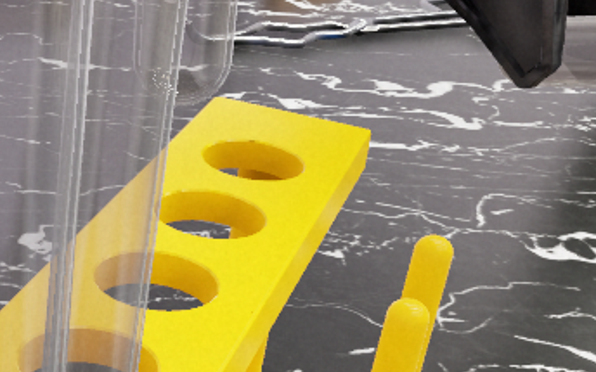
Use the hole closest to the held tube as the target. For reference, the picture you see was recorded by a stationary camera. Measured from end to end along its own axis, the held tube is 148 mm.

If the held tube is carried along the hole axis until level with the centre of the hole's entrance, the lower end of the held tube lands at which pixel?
(152, 294)
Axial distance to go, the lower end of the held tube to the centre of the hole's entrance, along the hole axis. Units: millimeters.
34.5 mm
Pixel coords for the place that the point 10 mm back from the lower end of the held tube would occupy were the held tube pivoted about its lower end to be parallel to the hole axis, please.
(187, 38)
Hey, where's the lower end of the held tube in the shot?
(178, 101)
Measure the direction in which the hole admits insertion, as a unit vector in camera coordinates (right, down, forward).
[-0.09, 0.83, 0.55]
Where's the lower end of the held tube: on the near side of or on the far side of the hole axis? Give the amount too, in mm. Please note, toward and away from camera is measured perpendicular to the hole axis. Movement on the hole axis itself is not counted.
5.9 mm to the near side
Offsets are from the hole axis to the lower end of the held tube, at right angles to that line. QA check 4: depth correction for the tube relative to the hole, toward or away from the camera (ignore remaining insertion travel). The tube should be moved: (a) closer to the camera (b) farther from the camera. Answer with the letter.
b
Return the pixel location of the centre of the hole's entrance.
(156, 279)
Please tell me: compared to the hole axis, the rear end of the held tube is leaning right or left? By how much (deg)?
3° left
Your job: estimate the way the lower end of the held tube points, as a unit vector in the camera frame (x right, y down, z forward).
[-0.03, 0.79, 0.61]
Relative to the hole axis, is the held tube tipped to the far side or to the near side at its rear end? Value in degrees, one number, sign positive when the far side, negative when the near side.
-4
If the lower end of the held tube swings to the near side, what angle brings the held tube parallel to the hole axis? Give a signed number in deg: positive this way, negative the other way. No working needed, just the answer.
4
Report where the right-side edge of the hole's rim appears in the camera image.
(218, 287)
